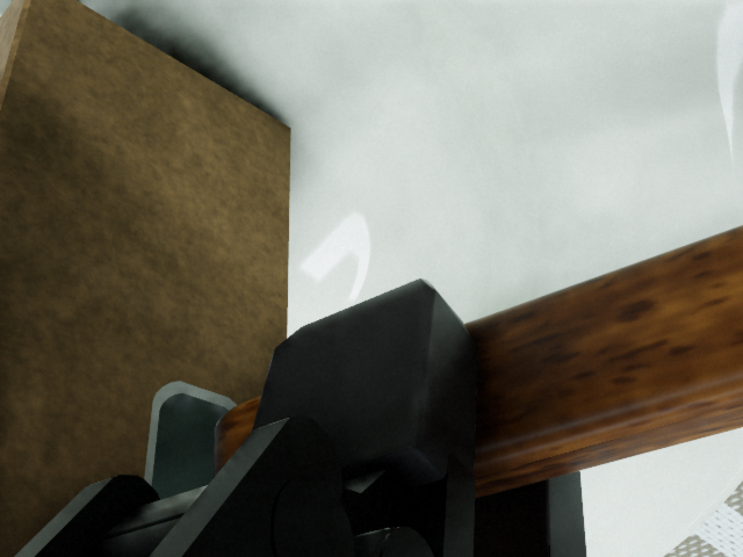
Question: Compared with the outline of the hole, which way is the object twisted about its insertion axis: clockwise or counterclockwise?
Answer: It's twisted counterclockwise.
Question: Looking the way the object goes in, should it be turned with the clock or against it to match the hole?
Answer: With it
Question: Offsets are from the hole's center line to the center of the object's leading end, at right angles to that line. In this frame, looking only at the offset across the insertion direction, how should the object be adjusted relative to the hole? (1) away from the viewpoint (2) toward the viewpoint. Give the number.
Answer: 2
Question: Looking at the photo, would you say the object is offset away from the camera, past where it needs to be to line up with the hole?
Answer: Yes
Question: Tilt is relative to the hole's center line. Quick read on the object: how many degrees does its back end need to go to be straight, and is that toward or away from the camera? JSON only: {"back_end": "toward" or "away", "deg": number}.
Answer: {"back_end": "toward", "deg": 8}
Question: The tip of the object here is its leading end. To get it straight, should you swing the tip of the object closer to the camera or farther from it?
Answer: farther
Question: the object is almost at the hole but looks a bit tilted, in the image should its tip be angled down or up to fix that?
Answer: its tip should be angled down.
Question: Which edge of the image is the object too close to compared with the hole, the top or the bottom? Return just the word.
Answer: bottom
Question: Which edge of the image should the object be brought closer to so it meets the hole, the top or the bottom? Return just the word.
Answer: top
